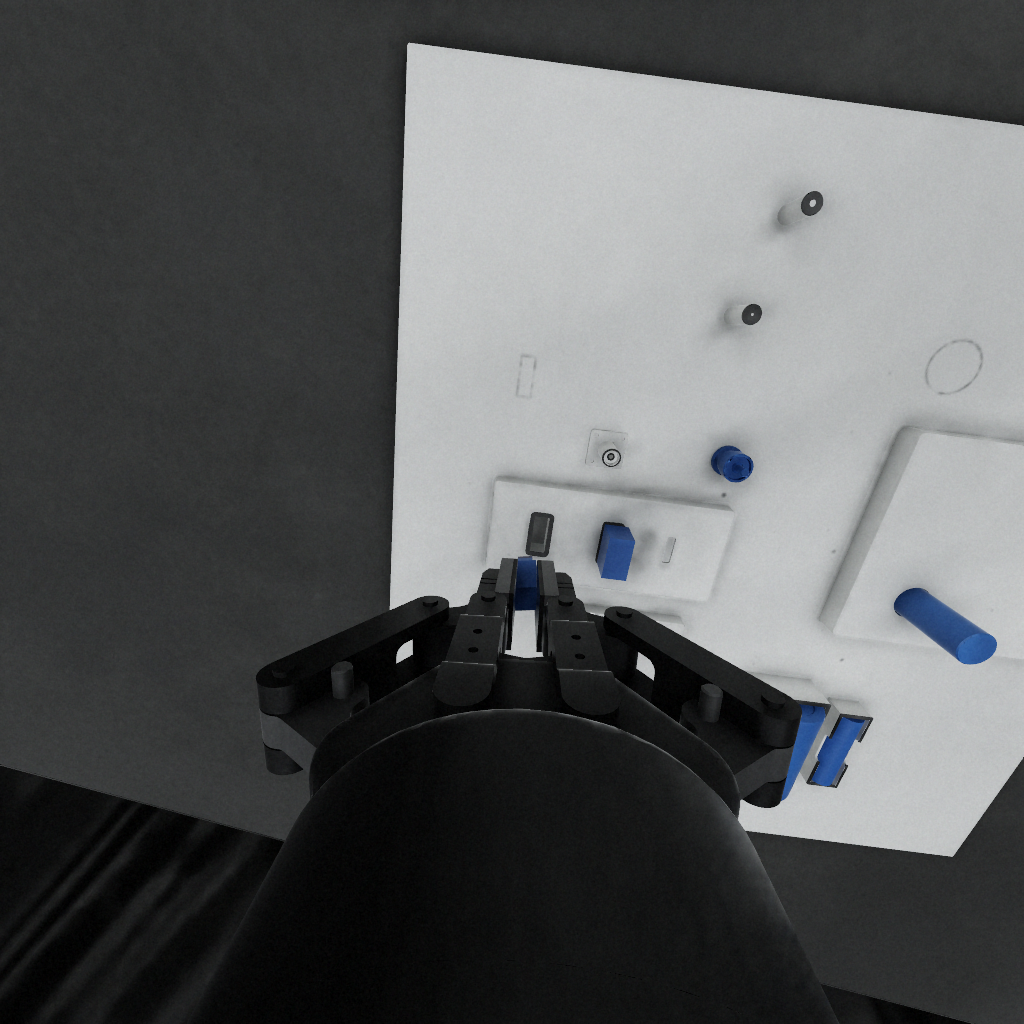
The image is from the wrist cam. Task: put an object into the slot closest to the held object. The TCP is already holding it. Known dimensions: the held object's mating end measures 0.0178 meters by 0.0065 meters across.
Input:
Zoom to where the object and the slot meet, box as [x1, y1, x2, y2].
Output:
[460, 490, 600, 630]
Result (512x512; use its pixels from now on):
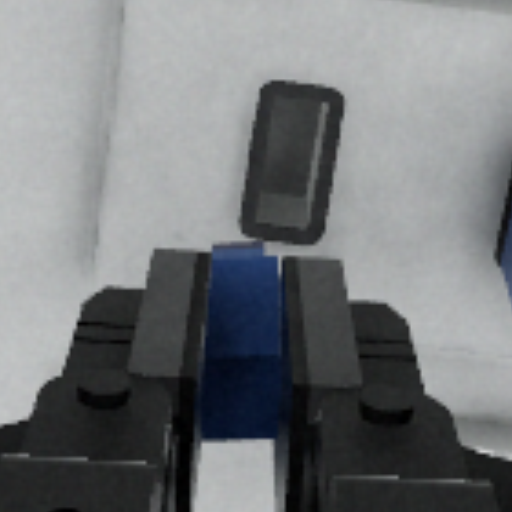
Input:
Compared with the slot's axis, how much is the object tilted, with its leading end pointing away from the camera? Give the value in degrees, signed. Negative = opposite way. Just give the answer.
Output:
9
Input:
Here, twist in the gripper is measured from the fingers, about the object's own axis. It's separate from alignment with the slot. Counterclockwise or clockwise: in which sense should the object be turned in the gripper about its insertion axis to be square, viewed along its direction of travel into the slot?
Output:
Clockwise
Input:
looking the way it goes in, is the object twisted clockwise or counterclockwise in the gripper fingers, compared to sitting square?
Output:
counterclockwise
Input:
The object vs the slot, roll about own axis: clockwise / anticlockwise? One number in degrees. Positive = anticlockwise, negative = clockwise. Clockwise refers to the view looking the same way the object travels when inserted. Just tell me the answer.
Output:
11
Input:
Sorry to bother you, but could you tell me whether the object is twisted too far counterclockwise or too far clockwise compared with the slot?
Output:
Counterclockwise
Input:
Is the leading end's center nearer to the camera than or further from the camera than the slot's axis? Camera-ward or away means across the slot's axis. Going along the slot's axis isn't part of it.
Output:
Further
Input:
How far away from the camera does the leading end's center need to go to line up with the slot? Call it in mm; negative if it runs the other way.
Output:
-7.4
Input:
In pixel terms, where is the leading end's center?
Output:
x=241, y=311
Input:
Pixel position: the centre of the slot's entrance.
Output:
x=291, y=164
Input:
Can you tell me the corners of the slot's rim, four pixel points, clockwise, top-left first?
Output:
x=274, y=95, x=329, y=102, x=308, y=231, x=254, y=224
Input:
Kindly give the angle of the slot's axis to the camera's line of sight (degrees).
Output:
24
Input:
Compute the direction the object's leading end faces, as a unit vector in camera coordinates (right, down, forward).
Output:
[0.03, -0.22, 0.98]
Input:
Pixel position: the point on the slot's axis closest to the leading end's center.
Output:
x=294, y=257
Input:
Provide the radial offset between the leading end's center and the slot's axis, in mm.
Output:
9.8
